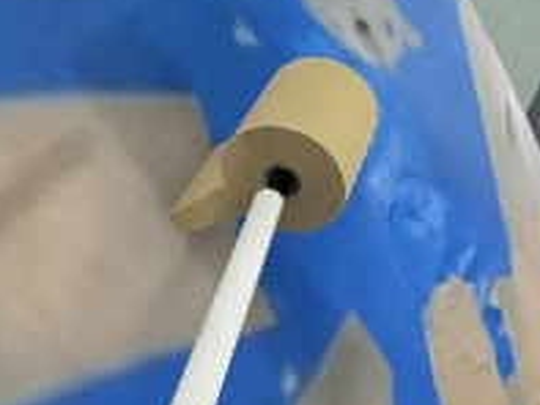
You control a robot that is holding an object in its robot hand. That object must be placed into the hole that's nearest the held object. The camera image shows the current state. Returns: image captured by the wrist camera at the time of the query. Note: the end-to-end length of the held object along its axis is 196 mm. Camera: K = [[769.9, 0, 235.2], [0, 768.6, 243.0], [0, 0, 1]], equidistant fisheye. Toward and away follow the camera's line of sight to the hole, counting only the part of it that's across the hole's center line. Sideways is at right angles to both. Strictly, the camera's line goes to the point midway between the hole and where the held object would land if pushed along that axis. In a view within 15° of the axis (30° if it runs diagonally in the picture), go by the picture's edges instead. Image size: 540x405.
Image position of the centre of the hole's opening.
[282, 181]
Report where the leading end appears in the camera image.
[269, 198]
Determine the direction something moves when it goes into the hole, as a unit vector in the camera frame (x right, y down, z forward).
[0.35, -0.63, 0.70]
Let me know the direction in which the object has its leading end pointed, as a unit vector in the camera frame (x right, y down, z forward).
[0.23, -0.59, 0.78]
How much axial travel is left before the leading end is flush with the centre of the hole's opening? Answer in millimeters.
9.6 mm
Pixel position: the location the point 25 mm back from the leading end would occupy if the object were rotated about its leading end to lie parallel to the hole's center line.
[230, 270]
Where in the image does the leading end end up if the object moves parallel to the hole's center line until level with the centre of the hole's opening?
[282, 174]
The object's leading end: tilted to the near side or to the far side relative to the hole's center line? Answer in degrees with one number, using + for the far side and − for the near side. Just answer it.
7
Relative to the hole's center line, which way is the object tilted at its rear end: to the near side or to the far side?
Near side
